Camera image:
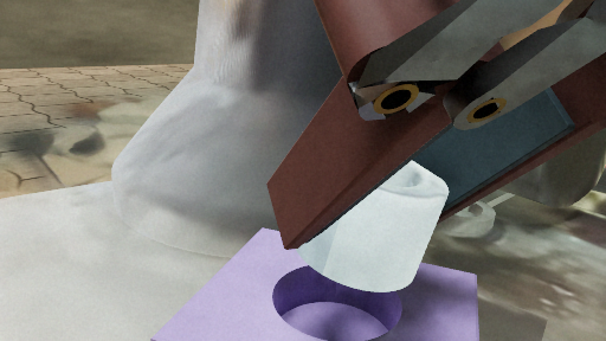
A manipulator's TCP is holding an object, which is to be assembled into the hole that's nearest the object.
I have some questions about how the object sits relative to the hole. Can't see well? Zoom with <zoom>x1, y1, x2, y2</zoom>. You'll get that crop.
<zoom>130, 31, 440, 341</zoom>
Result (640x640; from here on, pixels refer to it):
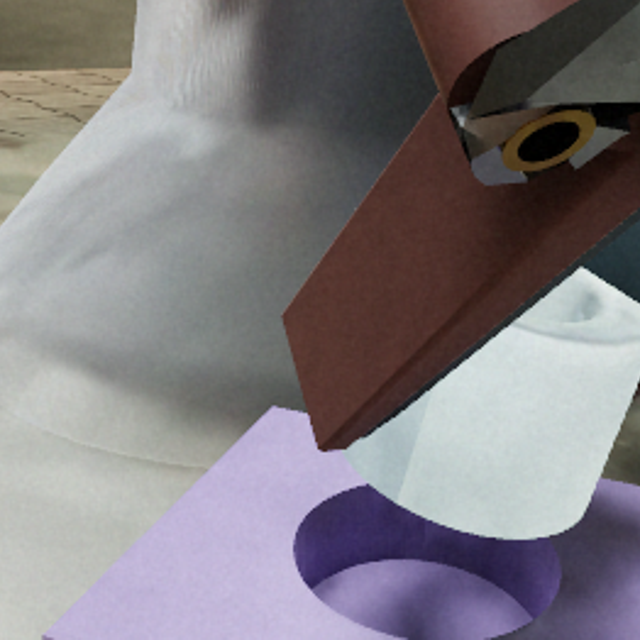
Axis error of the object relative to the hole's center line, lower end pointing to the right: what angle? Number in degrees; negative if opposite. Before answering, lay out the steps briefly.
Lower end at (461, 452)
10 mm back along its center line: (481, 394)
If it were straight, that would be at (467, 390)
The difference has a component of 13.6 px to the right
At about 7.11 px/mm, that's 13.6 / 7.11 = 1.9 mm
Its rear end leans asin(1.9 / 10) = 11° that way, so its lower end points to the left
=> -11
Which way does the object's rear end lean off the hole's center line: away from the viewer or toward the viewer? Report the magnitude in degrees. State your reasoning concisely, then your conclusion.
Lower end at (461, 452)
10 mm back along its center line: (481, 394)
If it were straight, that would be at (467, 390)
The difference has a component of 0.7 px toward the viewer
At about 3.0 px/mm, that's 0.7 / 3.0 = 0.2 mm
Its rear end leans asin(0.2 / 10) = 1° that way, so its lower end points away from the viewer
=> toward, 1 deg
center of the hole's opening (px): (426, 550)
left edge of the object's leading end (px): (336, 415)
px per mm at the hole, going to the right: 6.6
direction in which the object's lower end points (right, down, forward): [-0.24, 0.90, 0.37]
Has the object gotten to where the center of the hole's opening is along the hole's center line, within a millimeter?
no
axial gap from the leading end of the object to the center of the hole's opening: 17.7 mm
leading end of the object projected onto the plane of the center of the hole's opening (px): (450, 555)
